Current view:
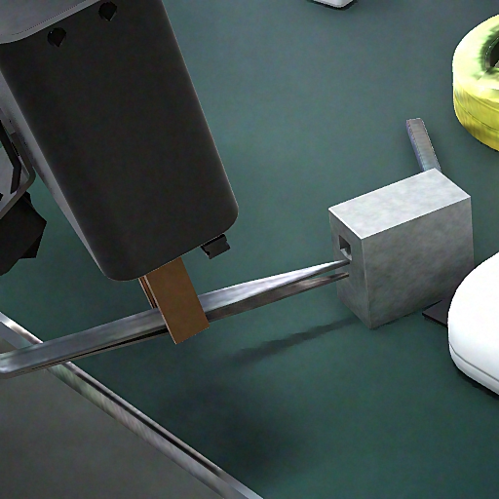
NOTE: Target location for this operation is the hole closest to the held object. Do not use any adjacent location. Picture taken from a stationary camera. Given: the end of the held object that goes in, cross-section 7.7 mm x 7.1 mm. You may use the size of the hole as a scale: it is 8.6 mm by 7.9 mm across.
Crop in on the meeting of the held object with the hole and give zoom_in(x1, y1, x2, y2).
zoom_in(280, 220, 390, 330)
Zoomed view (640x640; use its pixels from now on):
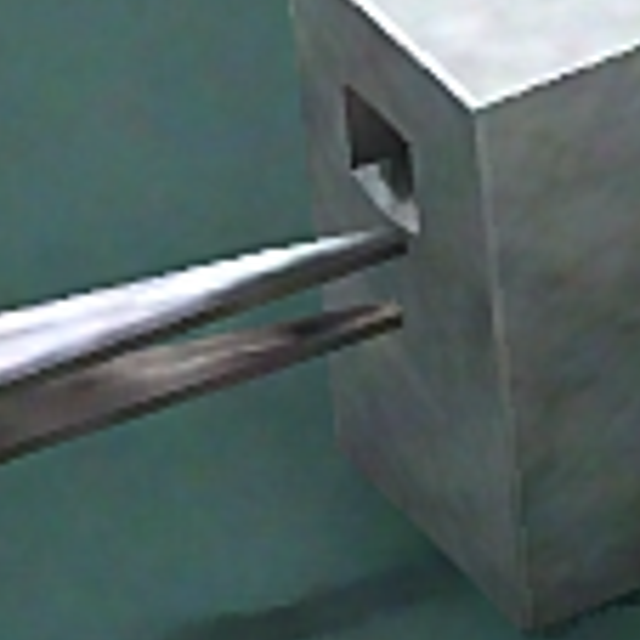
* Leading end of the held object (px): (400, 276)
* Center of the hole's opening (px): (380, 161)
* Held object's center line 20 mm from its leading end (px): (104, 361)
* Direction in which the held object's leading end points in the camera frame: [0.92, -0.26, 0.28]
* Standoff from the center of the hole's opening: 2.4 mm
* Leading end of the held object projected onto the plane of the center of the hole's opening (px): (433, 263)

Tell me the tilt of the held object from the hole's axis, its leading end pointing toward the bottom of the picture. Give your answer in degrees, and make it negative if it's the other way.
5.0

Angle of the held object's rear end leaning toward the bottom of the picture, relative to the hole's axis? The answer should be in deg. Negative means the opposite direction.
-5.0

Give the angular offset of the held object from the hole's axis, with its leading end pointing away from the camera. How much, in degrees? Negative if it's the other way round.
-1.6
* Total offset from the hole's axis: 7.3 mm
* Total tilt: 5.3°
